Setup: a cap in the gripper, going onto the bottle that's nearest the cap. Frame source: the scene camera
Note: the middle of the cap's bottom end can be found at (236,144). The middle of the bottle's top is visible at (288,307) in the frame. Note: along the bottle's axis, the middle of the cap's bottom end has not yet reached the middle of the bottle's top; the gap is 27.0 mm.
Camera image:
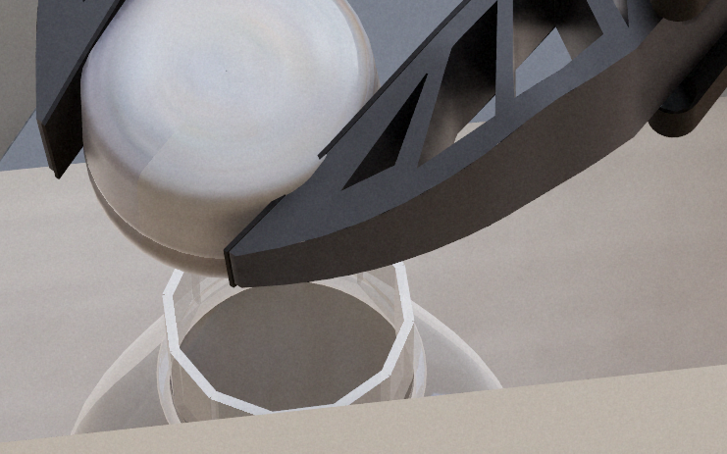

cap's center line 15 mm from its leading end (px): (229,91)
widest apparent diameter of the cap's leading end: 303 px
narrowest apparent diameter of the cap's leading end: 266 px
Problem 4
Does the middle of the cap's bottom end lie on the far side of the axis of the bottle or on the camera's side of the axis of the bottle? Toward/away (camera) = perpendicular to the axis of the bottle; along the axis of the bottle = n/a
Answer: far side
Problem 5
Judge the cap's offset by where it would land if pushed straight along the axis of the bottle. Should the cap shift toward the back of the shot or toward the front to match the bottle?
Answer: Toward the front
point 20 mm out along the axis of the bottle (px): (286,237)
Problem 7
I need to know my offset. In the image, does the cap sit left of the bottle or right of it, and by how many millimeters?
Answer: Left of it, 6.2 mm
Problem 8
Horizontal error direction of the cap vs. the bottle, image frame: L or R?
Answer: L
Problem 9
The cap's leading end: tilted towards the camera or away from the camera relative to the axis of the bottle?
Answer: away
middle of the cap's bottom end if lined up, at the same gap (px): (285,211)
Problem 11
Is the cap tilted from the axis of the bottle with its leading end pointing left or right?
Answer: right
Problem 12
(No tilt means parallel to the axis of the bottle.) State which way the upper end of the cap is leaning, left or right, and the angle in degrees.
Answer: Left, 2.4 degrees
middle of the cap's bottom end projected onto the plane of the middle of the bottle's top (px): (241,242)
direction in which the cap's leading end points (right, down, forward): [0.06, 0.48, 0.87]
